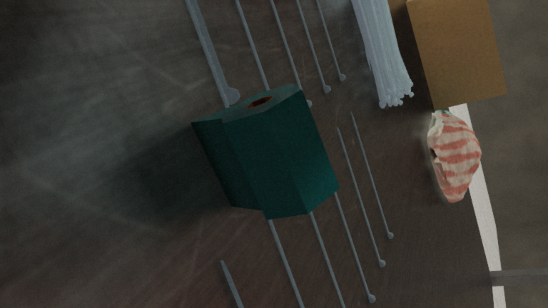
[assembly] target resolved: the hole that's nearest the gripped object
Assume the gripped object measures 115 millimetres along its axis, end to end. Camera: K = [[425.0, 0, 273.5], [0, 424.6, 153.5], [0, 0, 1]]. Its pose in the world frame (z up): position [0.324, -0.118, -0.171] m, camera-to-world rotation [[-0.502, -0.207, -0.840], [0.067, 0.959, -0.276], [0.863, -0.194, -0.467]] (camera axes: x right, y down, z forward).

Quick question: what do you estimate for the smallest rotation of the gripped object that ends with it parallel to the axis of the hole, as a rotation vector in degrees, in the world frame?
[3, 3, 0]
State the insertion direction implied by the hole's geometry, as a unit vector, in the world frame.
[-0.64, 0.77, 0.00]
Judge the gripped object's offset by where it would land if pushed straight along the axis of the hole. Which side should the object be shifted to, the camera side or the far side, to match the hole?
The far side, 3 mm.
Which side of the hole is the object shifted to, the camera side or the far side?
The camera side, 3 mm.
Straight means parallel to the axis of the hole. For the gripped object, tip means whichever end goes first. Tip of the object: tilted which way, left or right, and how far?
4° to the left
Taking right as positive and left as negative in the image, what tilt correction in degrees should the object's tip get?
4°
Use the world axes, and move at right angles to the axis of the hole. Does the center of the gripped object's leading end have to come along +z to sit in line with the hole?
yes
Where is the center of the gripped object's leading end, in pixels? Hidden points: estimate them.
[235, 102]
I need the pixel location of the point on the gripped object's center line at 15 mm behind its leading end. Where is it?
[218, 58]
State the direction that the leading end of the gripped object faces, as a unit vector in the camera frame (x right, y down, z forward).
[0.31, 0.88, 0.36]
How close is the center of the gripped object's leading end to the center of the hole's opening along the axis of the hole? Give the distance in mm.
4 mm
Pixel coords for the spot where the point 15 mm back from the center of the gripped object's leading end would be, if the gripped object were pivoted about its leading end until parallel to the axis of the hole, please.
[215, 59]
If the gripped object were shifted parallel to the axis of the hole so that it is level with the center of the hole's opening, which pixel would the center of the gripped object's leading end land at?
[239, 112]
